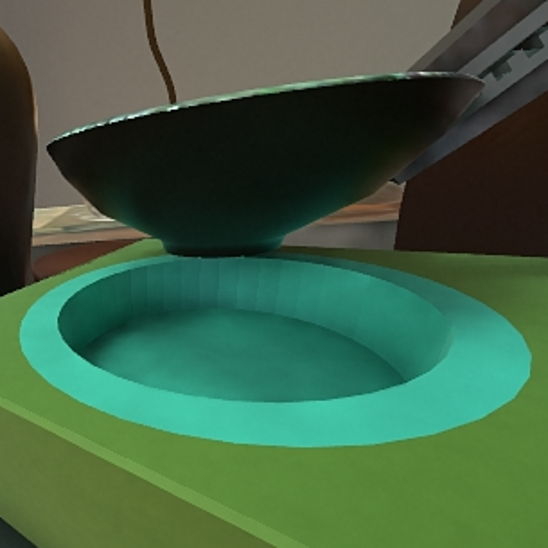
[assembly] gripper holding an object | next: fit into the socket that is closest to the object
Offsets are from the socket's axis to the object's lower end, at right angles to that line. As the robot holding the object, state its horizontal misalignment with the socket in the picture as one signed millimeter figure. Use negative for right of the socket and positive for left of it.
+1.8 mm
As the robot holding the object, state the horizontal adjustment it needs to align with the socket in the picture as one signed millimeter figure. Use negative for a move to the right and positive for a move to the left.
-1.8 mm
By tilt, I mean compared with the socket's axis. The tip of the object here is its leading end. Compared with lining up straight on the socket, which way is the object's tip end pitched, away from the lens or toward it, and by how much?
Toward the lens, 3°
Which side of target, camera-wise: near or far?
Far.
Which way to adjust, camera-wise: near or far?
Near.
